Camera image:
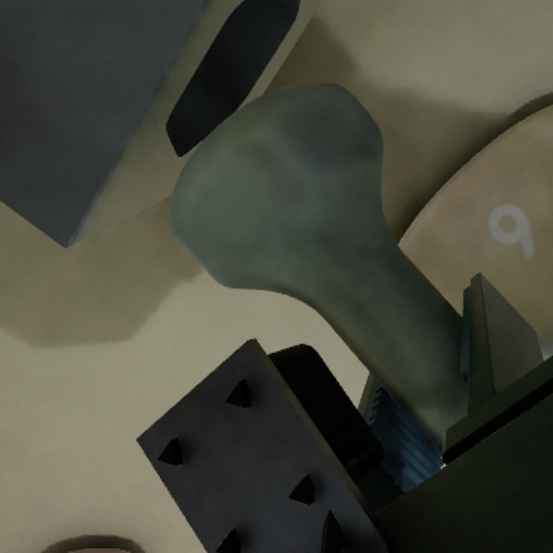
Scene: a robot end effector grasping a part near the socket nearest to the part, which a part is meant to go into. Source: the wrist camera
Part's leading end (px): (229, 131)
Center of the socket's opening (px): (238, 65)
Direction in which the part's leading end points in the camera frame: [-0.66, -0.75, -0.07]
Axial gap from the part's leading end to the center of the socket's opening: 11 mm
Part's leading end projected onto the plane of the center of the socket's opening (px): (192, 103)
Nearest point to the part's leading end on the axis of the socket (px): (272, 91)

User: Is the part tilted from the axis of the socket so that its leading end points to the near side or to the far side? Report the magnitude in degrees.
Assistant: Far side, 2 deg

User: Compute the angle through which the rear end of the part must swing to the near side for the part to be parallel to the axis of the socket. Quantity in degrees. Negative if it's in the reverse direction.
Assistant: -2

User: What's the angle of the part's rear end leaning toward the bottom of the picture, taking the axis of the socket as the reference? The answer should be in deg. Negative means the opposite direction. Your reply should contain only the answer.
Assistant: 11

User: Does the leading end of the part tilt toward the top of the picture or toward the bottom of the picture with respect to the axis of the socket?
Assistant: Up

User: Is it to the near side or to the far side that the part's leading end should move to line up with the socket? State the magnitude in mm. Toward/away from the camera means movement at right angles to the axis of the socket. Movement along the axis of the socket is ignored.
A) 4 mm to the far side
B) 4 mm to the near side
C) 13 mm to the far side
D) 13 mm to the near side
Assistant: C

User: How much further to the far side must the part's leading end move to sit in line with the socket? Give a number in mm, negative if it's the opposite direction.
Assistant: 13
